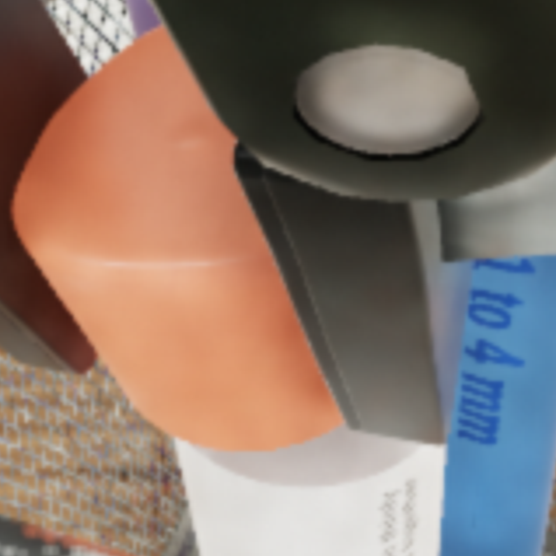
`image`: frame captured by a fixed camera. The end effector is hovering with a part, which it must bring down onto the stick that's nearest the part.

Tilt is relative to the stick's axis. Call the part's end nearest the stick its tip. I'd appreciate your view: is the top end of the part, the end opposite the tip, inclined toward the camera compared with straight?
Yes
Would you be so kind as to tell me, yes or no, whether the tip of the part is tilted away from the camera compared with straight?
Yes
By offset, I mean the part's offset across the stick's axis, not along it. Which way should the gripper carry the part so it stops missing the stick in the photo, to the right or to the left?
It should carry it to the right.
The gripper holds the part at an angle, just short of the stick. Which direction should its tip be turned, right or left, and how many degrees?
Left, 6 degrees
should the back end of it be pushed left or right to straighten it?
right
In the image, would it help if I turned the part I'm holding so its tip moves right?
No
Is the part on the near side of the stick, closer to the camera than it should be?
No
